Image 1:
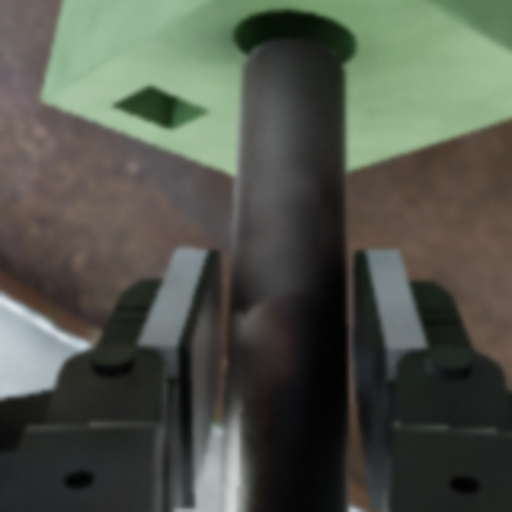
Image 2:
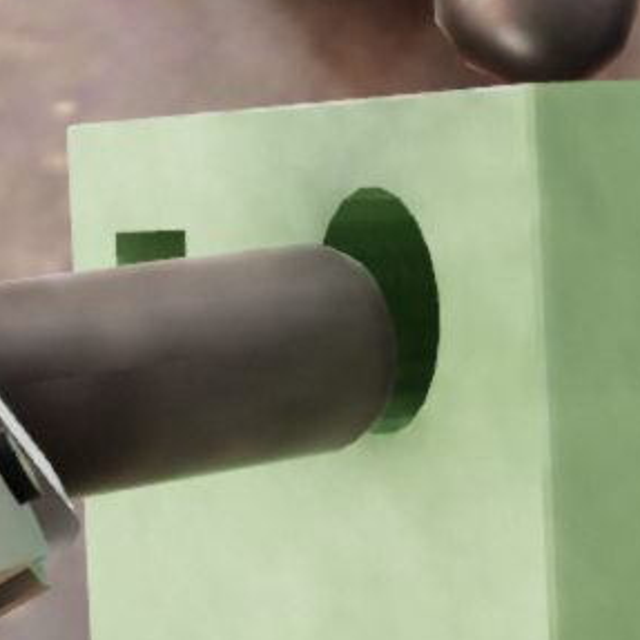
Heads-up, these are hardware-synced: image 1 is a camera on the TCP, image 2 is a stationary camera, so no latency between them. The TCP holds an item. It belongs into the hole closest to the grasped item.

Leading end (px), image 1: [293, 58]
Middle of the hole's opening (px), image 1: [295, 42]
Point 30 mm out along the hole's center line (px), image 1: [275, 210]
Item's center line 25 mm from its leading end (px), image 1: [290, 197]
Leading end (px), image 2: [348, 341]
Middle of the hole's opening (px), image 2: [375, 311]
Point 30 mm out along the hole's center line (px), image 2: [53, 331]
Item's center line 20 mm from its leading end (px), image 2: [143, 374]
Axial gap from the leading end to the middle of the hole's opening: 0.09 cm
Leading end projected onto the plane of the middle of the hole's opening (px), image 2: [357, 341]
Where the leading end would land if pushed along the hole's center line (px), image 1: [294, 54]
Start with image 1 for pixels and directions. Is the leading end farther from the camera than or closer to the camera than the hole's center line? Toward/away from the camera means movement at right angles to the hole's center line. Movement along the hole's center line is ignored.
Farther
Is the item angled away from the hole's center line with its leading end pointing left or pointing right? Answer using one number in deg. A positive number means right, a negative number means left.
-4.8
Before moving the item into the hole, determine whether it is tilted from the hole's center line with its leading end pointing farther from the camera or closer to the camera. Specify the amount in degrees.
0.7° closer
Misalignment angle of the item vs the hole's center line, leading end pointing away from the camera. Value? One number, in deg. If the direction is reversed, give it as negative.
-0.7
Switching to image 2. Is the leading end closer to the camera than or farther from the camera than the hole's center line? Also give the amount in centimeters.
0.34 cm farther
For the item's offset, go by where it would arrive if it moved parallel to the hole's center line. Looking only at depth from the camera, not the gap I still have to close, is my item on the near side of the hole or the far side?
It's on the far side.
